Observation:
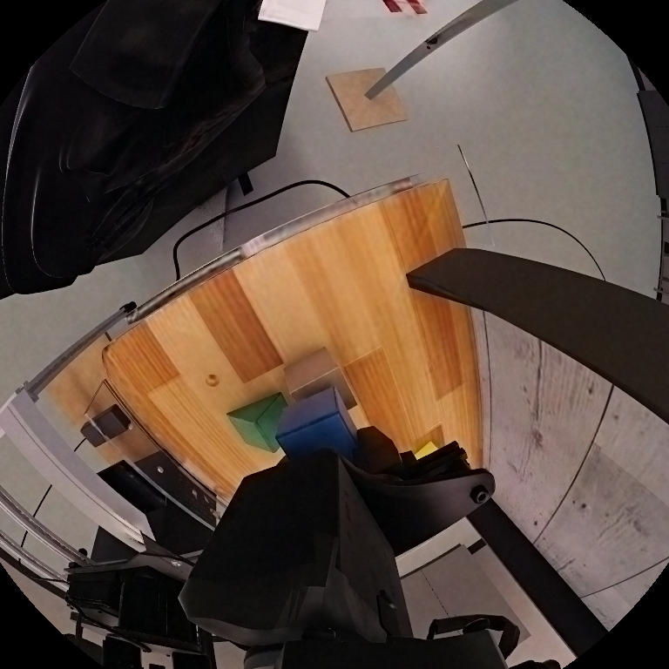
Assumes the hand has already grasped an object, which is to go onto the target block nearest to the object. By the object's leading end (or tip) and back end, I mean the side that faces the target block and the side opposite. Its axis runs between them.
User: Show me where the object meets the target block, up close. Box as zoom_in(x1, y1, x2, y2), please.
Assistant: zoom_in(260, 310, 430, 480)
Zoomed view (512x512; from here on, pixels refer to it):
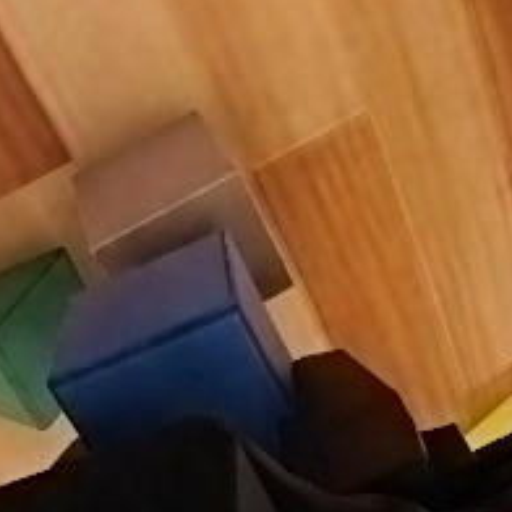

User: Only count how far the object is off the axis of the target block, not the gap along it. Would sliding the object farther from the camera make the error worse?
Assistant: Yes

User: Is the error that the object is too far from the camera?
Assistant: Yes

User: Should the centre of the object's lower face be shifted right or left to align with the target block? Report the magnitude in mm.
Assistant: Right, 5.6 mm

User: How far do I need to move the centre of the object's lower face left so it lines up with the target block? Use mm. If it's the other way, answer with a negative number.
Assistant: -5.6

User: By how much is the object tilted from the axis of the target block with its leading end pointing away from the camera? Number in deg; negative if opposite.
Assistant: 15

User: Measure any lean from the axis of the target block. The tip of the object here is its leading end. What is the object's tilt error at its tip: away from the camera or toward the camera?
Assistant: The tip is off by 15° away from the camera.

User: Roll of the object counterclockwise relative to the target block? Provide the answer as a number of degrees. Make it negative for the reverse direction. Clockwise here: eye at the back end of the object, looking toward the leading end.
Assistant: -1

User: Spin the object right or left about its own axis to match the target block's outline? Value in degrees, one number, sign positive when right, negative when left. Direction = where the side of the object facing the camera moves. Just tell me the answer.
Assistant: -1

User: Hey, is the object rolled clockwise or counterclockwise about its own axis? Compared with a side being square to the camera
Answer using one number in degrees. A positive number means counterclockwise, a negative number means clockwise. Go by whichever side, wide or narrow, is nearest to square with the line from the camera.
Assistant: 20

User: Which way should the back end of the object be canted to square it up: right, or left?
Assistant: It should be canted right.

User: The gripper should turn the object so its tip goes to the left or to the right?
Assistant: So the tip goes to the left.

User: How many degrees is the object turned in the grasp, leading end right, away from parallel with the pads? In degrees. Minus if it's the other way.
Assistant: 0
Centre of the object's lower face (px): (224, 403)
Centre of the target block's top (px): (198, 271)
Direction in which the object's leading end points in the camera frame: [-0.05, -0.17, 0.98]
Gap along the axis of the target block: 18.3 mm
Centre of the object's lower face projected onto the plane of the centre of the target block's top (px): (197, 340)
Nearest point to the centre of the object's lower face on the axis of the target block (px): (227, 331)
